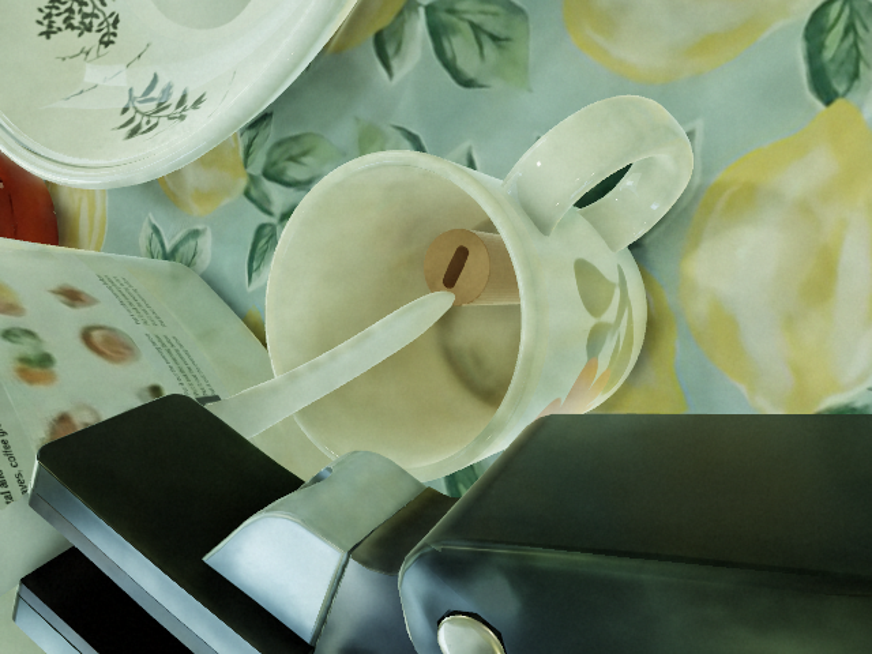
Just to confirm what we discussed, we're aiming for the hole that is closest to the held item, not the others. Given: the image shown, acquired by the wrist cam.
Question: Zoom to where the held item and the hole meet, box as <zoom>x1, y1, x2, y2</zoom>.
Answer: <zoom>330, 240, 510, 420</zoom>
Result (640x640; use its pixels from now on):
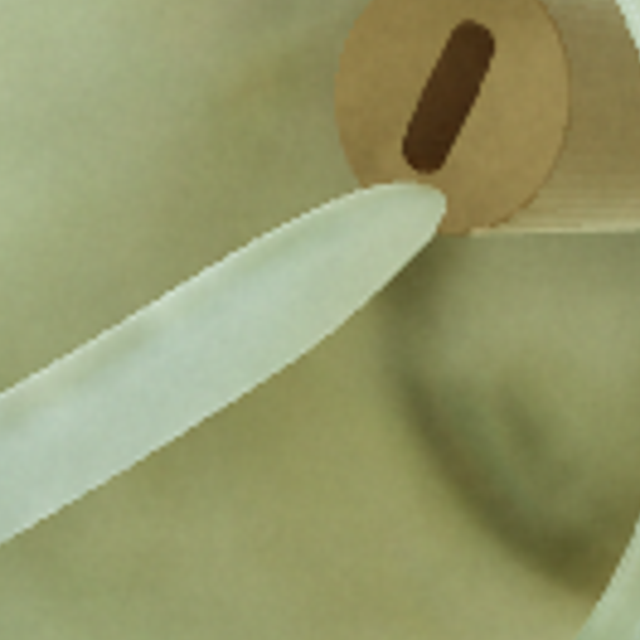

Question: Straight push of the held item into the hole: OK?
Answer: No. Tilt the held item's back end 12 degrees toward the top of the picture and 8 degrees away from the viewer, pivoting on its leading end. Move the held item 9 mm toward the top of the picture and 4 mm away from the viewer. Then slide it straight in.
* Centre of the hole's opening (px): (447, 97)
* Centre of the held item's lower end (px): (435, 207)
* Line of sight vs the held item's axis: 26 degrees
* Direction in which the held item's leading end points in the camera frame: [0.39, -0.26, 0.88]
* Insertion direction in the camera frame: [0.53, -0.04, 0.85]
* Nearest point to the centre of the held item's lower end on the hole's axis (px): (394, 94)
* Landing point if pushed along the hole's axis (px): (487, 206)
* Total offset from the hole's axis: 10 mm
